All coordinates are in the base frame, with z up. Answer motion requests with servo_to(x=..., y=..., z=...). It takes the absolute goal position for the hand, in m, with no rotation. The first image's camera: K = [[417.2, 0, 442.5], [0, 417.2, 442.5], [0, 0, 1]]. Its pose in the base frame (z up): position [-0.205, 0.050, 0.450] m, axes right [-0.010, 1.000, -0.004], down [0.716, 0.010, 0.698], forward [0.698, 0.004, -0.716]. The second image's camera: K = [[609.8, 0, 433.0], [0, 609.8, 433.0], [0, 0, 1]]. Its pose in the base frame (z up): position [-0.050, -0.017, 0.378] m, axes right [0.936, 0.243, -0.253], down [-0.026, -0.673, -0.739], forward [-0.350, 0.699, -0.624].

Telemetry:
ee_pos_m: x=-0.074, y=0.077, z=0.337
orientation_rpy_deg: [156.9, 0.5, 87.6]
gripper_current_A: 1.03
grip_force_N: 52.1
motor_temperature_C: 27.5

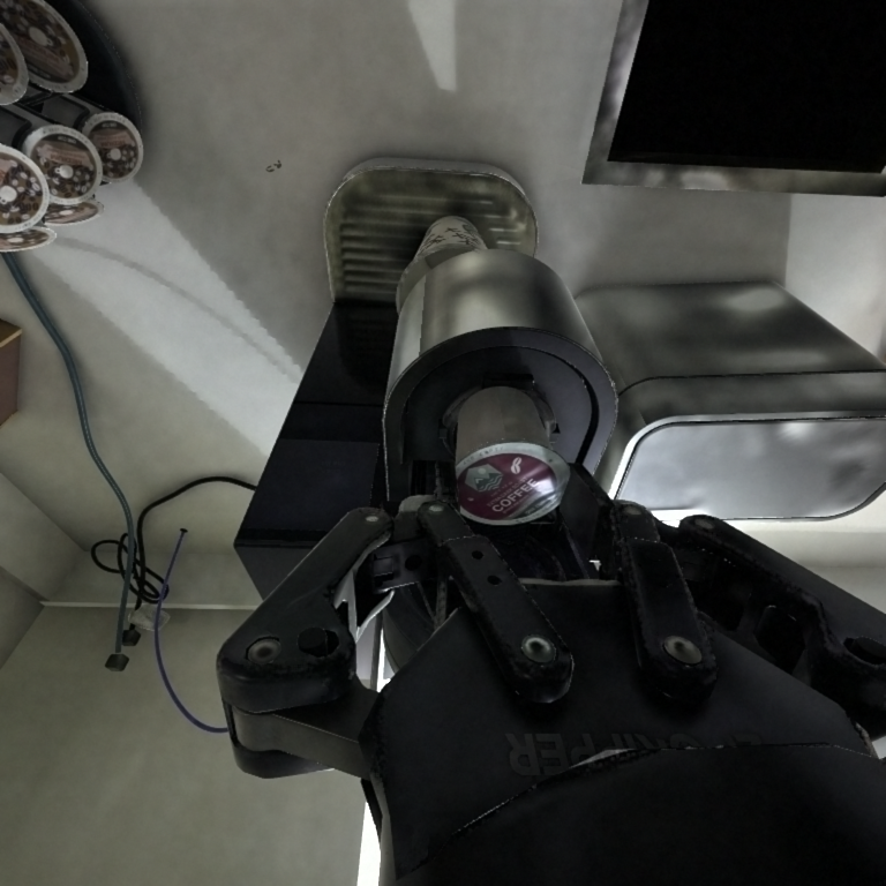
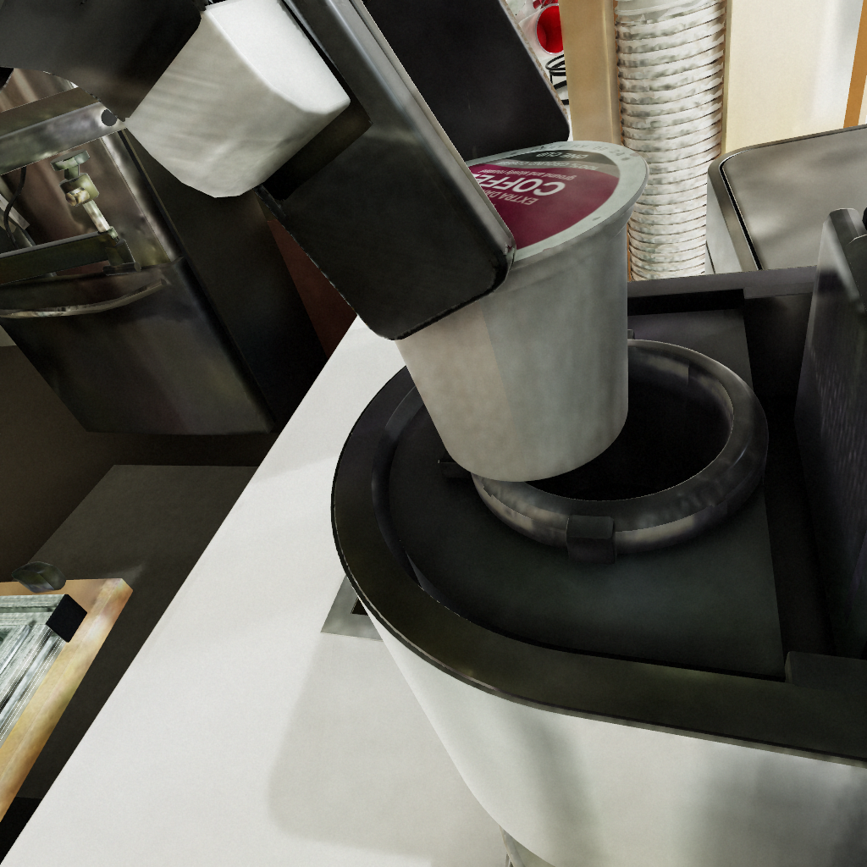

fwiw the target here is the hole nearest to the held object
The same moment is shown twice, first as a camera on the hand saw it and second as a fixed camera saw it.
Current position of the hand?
x=-0.074, y=0.077, z=0.337
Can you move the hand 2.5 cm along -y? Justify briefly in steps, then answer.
Now at x=-0.074, y=0.077, z=0.337
Move by x=0.000, y=-0.025, z=0.000
x: -0.074 + 0.000 = -0.074
y: 0.077 - 0.025 = 0.052
z: 0.337 + 0.000 = 0.337
=> servo_to(x=-0.074, y=0.052, z=0.337)
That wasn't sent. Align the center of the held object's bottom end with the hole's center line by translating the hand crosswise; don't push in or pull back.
servo_to(x=-0.060, y=0.079, z=0.337)
